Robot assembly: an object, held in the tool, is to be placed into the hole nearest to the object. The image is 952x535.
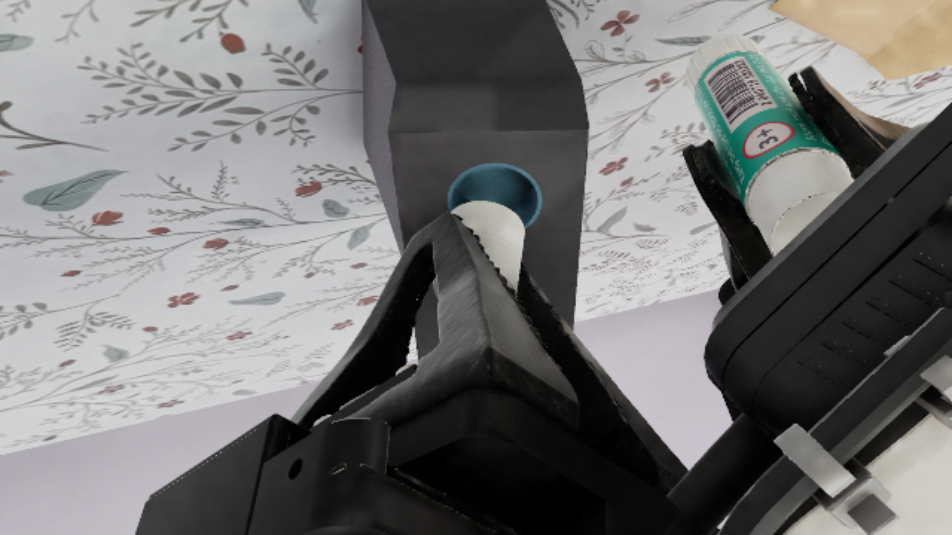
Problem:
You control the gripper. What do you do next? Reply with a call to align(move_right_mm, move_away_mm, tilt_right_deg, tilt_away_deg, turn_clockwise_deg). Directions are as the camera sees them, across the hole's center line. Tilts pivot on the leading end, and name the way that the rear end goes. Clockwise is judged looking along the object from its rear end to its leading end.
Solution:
align(2.3, 4.7, 7, -7, 0)
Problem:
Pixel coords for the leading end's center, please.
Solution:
(485, 228)
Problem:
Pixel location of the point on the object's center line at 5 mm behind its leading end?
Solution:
(482, 243)
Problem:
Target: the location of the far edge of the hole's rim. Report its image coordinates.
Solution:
(494, 235)
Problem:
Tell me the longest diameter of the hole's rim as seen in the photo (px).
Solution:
87 px
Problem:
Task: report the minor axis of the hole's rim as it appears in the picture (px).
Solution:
68 px
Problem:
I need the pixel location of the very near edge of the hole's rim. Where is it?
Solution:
(494, 166)
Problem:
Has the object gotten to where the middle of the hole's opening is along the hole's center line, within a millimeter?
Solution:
no
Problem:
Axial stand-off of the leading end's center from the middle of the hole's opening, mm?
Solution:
17 mm
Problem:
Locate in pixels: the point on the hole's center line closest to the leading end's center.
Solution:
(494, 242)
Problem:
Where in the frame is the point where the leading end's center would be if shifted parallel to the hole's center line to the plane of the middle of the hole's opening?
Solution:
(485, 188)
